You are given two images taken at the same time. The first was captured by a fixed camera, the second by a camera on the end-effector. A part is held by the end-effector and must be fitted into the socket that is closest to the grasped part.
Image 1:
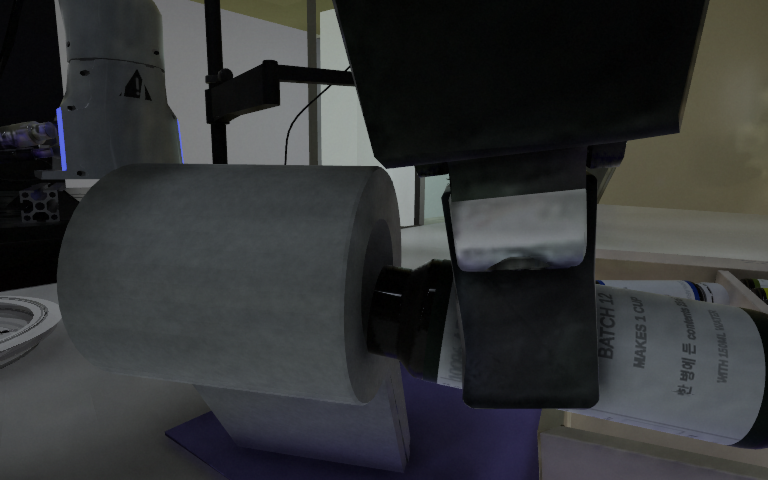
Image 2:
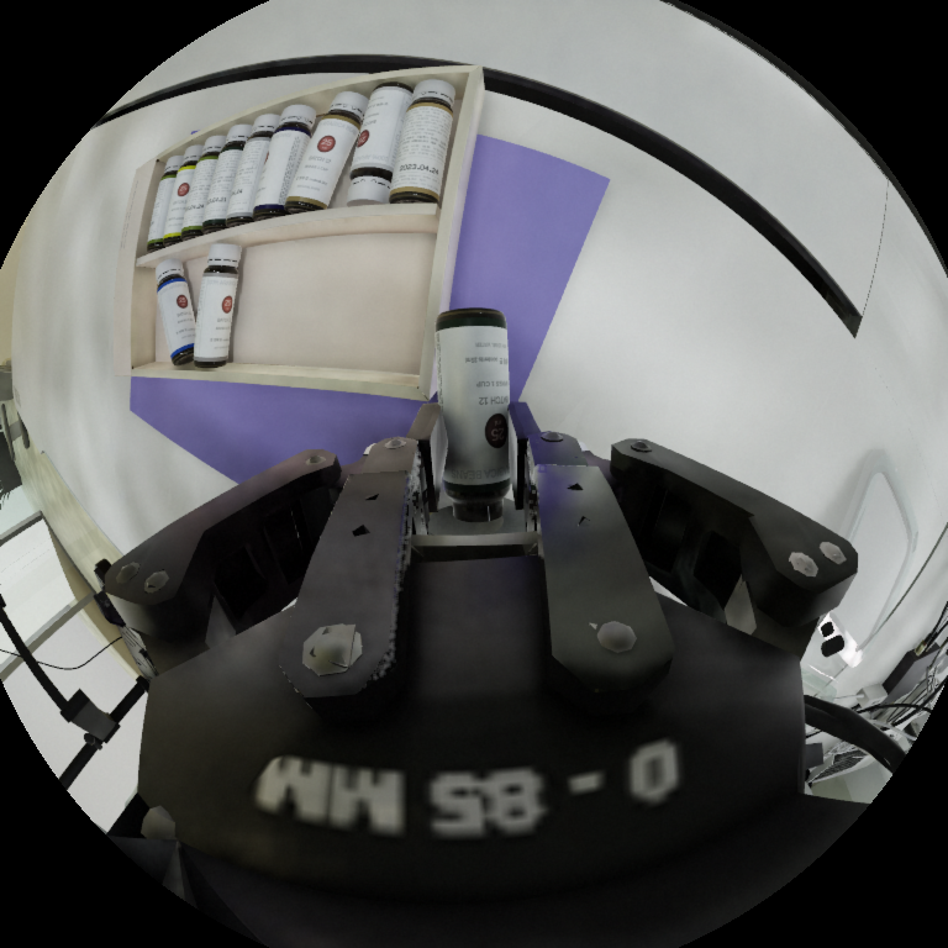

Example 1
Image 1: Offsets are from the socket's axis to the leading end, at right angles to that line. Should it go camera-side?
No.
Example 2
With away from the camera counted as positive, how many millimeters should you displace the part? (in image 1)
3.3 mm
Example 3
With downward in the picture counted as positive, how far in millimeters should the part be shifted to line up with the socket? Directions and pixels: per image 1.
-5.1 mm
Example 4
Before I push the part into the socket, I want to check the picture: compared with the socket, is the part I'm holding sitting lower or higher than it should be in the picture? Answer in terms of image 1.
lower
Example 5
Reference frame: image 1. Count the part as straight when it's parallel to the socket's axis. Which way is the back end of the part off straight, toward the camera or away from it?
Away from the camera, by 3°.
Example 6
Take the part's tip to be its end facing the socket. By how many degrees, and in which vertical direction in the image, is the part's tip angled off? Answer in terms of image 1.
6° up
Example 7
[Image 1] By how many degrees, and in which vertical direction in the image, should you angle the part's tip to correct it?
6° down
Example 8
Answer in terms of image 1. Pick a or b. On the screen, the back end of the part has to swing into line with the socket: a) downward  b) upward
b
